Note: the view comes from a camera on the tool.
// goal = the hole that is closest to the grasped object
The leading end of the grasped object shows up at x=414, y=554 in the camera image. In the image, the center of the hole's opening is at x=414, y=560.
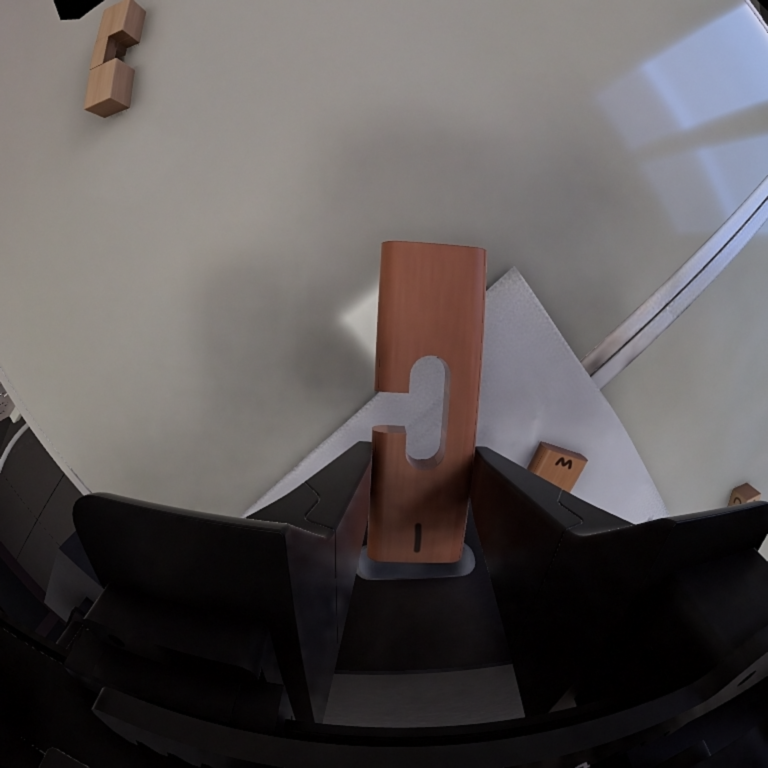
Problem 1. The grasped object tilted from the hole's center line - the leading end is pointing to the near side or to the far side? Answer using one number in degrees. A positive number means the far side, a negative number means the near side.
-11

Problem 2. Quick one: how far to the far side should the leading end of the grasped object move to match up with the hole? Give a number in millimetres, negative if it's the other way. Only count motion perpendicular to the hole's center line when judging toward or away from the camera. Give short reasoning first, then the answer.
Leading end at x=414, y=554, hole at x=414, y=560
Gap along the axis ≈ 3.9 mm
Pushed straight in, it lands at x=414, y=563
Its miss has a component of 3.4 px to the near side
Scale that way ≈ 2.15 px/mm
Offset = 3.4 / 2.15 = 1.6 mm
Answer: 1.6

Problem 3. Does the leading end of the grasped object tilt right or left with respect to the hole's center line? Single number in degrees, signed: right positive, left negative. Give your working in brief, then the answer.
Leading end at x=414, y=554
50 mm back along its center line: x=427, y=391
If it were straight, that would be at x=415, y=399
The difference has a component of 12.6 px right
At about 3.89 px/mm, that's 12.6 / 3.89 = 3.2 mm
Its rear end leans asin(3.2 / 50) = 4° that way, so its leading end points left
Answer: -4
